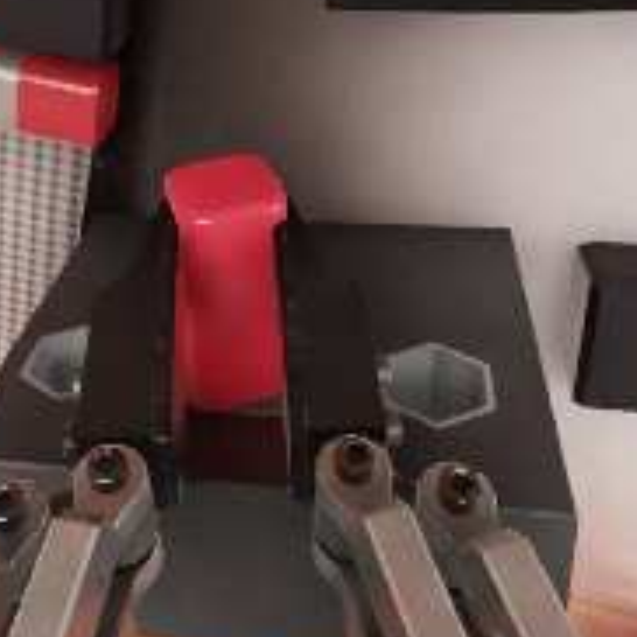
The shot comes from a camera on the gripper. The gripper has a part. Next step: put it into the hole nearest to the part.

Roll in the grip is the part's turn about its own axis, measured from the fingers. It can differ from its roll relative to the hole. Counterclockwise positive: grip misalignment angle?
+14°
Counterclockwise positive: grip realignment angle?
-14°
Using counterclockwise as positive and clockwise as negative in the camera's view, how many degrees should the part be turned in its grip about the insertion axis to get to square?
-14°
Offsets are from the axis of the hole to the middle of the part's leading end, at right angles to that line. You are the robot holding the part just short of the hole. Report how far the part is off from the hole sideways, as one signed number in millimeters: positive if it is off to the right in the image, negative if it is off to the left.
-2.9 mm
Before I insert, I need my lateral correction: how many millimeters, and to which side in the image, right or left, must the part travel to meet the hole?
2.9 mm, right
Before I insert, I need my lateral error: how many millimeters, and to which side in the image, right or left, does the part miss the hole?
2.9 mm, left
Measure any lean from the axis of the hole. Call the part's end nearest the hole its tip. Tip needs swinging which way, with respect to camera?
Toward the camera.
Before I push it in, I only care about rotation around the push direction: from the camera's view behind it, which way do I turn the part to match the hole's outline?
Clockwise
